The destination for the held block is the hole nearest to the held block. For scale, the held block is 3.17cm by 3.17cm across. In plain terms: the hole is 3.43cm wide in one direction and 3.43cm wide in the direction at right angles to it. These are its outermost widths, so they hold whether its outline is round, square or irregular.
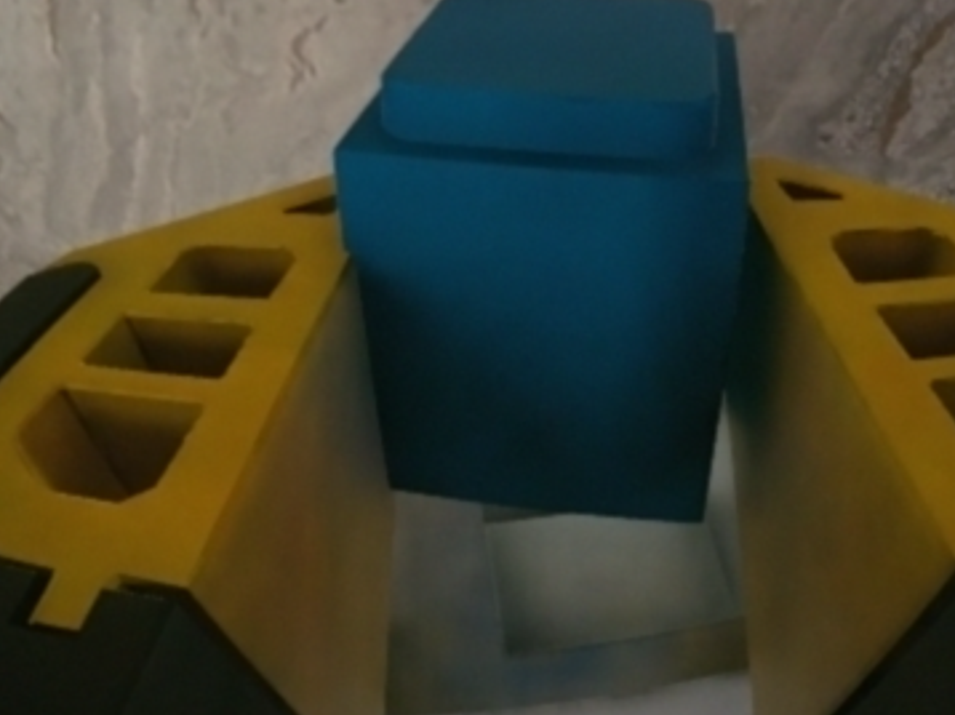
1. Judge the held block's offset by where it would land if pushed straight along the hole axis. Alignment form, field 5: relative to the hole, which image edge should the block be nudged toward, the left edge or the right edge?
Right edge

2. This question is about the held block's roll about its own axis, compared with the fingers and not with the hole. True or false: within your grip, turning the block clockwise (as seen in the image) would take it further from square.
True

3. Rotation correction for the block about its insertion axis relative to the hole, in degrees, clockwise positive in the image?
-17

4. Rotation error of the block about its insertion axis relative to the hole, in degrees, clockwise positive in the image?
+17

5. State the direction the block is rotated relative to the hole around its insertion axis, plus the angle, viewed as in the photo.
clockwise, 17°

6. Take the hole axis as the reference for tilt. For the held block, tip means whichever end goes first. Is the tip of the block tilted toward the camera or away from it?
toward
